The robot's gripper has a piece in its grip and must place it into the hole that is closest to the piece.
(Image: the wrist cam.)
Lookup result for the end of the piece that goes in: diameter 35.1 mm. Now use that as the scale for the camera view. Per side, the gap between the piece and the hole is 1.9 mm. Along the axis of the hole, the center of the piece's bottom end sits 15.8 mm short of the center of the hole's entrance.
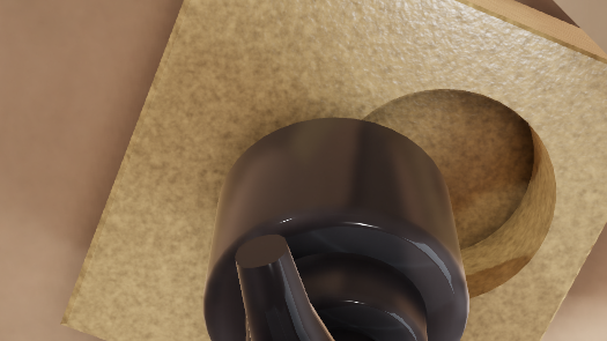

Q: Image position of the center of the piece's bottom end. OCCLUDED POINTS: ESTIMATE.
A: [334, 217]

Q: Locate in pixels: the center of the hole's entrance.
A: [440, 199]

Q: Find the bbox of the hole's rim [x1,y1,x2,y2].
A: [323, 89, 556, 303]

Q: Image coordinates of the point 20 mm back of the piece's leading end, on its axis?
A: [336, 309]

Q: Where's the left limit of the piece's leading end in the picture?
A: [220, 232]

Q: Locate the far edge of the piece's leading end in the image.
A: [352, 304]

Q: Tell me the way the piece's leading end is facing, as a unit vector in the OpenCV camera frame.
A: [-0.01, -0.50, 0.87]

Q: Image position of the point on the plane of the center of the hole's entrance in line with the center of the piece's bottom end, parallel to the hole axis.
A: [333, 176]

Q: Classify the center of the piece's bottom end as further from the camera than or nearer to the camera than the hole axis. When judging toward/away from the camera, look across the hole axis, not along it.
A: Nearer

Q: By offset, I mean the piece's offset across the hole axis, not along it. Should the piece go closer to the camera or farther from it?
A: Farther

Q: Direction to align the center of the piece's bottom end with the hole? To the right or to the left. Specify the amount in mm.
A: Right, 17 mm

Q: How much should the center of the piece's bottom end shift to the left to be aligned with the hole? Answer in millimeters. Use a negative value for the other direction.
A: -17

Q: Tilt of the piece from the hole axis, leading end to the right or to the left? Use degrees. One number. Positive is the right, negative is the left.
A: 2

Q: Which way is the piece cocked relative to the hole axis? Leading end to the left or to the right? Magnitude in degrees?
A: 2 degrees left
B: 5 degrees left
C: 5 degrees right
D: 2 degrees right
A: D

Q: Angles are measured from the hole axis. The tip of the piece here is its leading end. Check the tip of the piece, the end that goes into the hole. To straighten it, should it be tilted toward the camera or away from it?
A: Away from it

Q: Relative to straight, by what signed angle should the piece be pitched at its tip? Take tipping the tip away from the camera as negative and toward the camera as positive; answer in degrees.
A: -12°
